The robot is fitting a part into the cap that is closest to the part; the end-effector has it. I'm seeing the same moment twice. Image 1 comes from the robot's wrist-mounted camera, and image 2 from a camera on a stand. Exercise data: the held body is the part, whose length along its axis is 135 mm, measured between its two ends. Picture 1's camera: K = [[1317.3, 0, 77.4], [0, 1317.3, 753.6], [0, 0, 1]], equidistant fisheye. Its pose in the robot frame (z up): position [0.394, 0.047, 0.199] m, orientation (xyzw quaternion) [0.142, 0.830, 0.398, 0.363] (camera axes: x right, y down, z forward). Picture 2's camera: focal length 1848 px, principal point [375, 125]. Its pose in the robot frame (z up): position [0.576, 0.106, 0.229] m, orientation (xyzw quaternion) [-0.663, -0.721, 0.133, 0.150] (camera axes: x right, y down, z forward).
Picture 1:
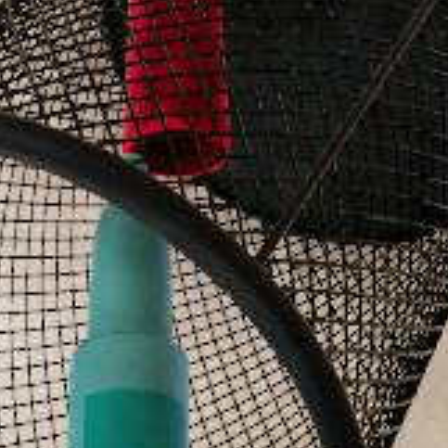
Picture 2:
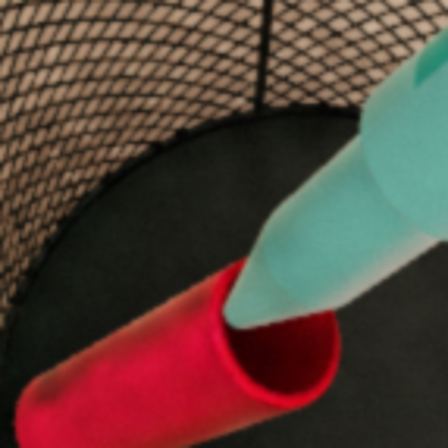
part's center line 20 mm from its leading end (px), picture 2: [342, 232]
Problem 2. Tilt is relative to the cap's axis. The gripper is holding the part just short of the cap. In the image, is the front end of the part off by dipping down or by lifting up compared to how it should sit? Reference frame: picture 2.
down
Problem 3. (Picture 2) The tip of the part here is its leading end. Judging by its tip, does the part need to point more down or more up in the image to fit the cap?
up
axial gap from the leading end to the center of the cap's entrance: 3.5 mm
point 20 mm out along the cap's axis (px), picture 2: [403, 272]
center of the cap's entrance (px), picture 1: [176, 153]
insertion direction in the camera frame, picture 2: [-0.63, 0.35, 0.70]
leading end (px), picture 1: [133, 157]
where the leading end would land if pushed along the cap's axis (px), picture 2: [215, 325]
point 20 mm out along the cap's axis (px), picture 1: [177, 269]
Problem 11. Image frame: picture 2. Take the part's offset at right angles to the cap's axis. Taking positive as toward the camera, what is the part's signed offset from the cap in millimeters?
+7.4 mm
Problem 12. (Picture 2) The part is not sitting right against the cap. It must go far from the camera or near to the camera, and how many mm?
Far from the camera, by 7.4 mm.
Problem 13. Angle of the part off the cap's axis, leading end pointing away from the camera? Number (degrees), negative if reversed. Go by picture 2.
+2
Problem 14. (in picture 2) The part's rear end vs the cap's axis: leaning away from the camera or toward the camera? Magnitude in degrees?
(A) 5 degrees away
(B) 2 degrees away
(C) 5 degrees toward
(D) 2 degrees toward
D
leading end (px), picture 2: [235, 315]
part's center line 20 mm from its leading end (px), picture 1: [131, 267]
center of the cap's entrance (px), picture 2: [279, 329]
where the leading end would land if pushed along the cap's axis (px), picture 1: [133, 137]
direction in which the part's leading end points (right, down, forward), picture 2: [-0.54, 0.45, 0.71]
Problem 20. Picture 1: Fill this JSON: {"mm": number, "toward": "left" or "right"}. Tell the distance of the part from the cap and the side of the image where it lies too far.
{"mm": 6.5, "toward": "left"}
